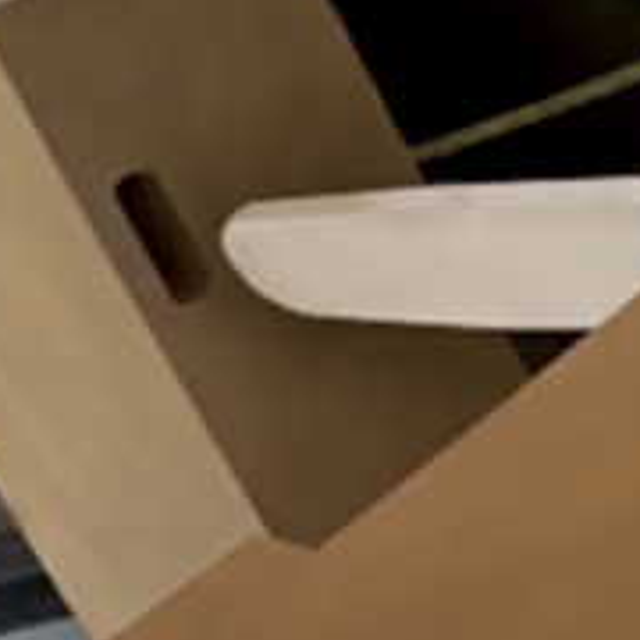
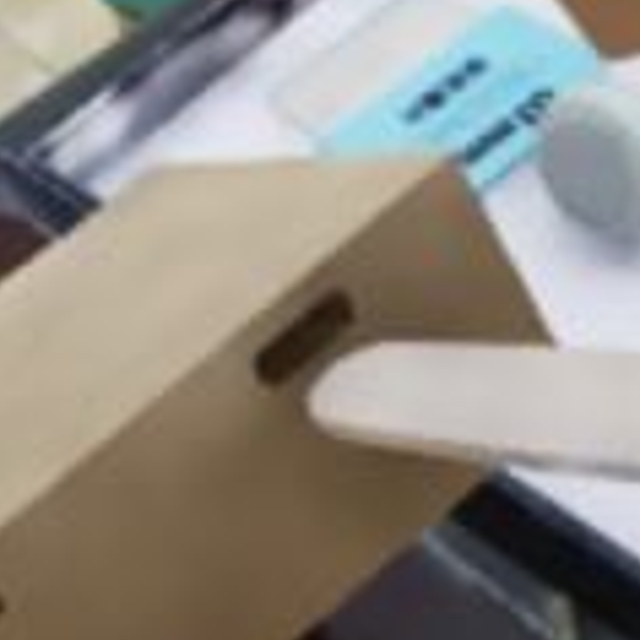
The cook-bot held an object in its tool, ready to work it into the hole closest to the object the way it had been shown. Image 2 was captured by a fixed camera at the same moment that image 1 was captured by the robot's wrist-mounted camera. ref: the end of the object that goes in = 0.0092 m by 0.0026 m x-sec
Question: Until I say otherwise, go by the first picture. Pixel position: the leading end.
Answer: [246, 258]

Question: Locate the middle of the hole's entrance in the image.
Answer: [163, 236]

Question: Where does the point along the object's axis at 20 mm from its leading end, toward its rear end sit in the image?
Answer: [403, 255]

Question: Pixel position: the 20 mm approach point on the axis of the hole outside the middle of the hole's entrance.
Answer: [318, 225]

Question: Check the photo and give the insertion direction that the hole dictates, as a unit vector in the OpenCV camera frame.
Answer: [-0.52, 0.20, 0.83]

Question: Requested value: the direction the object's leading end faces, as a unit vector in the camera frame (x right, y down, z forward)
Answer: [-0.47, 0.19, 0.86]

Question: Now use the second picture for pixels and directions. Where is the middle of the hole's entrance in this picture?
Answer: [304, 339]

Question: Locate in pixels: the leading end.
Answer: [327, 387]

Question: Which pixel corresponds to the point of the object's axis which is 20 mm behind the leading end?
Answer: [491, 401]

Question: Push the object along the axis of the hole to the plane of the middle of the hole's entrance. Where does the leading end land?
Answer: [287, 381]

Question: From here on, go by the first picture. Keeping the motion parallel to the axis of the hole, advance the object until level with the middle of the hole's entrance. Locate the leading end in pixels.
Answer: [205, 260]

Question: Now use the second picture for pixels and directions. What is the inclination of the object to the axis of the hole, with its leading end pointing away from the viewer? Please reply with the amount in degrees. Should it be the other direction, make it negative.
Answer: 2

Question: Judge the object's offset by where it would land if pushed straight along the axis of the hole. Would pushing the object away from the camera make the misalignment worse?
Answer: No

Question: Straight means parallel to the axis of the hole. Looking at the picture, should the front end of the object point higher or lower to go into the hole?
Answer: higher

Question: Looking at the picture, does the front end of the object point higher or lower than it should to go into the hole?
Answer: lower

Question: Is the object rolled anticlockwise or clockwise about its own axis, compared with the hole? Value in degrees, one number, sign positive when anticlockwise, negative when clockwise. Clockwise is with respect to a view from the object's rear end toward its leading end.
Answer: 9

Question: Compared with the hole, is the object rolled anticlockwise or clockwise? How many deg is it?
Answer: 9° anticlockwise

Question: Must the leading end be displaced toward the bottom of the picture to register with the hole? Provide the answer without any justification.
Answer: no
